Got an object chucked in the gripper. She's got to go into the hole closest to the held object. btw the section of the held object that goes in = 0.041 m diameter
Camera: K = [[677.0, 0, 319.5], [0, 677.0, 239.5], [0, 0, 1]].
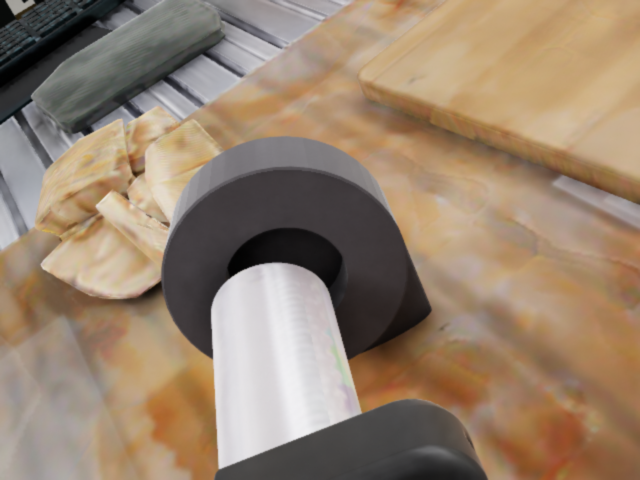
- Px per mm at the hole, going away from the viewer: 2.4
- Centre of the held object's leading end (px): (271, 308)
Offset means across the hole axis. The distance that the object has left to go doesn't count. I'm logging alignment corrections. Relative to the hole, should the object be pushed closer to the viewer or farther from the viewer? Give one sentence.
It should be pushed closer to the viewer.
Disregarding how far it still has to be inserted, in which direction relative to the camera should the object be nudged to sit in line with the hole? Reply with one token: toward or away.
toward
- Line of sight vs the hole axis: 32°
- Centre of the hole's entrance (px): (286, 281)
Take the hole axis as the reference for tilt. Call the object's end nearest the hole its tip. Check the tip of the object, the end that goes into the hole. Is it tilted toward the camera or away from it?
Toward the camera
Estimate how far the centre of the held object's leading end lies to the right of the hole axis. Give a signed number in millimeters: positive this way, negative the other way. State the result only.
-6
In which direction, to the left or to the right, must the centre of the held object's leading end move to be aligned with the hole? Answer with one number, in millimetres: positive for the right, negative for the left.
+6
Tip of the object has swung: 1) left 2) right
1
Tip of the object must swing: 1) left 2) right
2
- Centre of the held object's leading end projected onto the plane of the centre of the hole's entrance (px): (270, 297)
